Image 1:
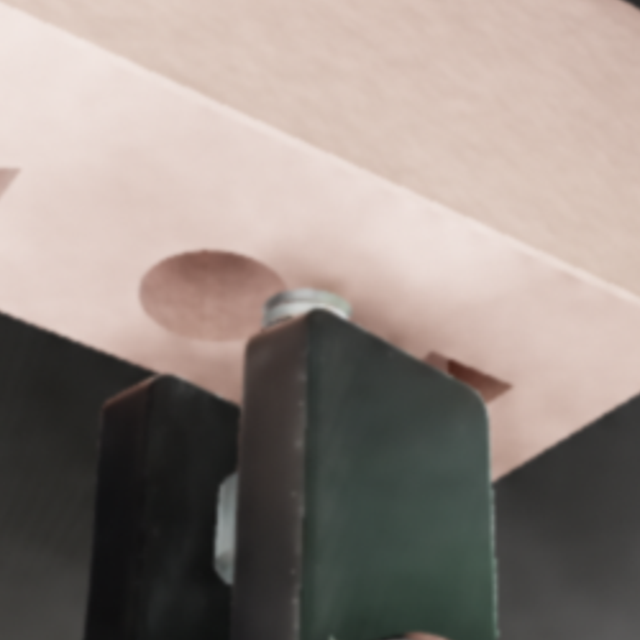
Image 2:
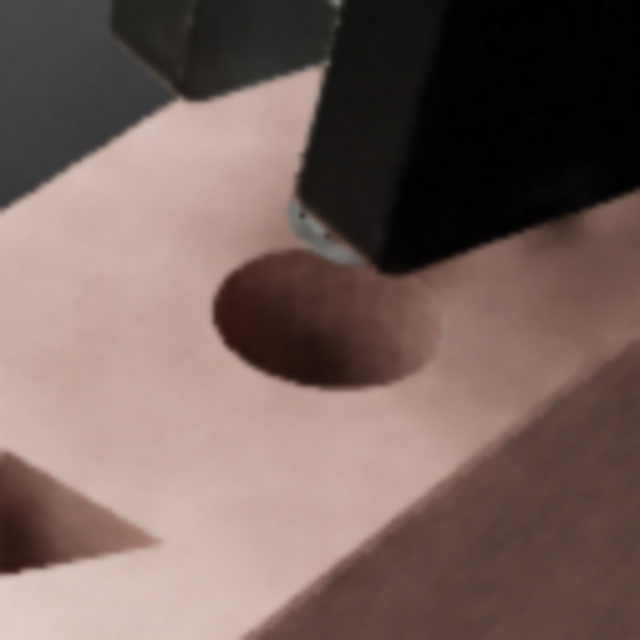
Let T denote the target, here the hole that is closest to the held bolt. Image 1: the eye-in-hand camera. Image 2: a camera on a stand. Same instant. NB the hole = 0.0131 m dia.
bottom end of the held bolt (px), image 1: (307, 311)
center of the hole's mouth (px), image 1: (213, 297)
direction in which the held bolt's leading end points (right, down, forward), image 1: [0.11, -0.90, 0.43]
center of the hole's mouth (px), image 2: (329, 316)
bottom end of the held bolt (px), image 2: (353, 224)
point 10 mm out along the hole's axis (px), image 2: (345, 170)
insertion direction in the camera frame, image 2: [-0.02, 0.79, 0.61]
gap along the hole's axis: 0.7 mm
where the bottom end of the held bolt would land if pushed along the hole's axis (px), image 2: (352, 234)
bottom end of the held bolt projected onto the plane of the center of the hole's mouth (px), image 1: (307, 305)
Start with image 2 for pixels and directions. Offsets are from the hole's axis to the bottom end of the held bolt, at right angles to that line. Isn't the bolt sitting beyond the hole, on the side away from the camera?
Yes
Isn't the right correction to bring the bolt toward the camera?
Yes
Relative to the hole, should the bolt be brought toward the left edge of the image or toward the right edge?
It should be brought toward the left edge.
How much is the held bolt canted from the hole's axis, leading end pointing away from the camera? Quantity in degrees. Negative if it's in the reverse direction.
1
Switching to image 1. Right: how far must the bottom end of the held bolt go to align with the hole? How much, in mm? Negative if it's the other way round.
-8.1
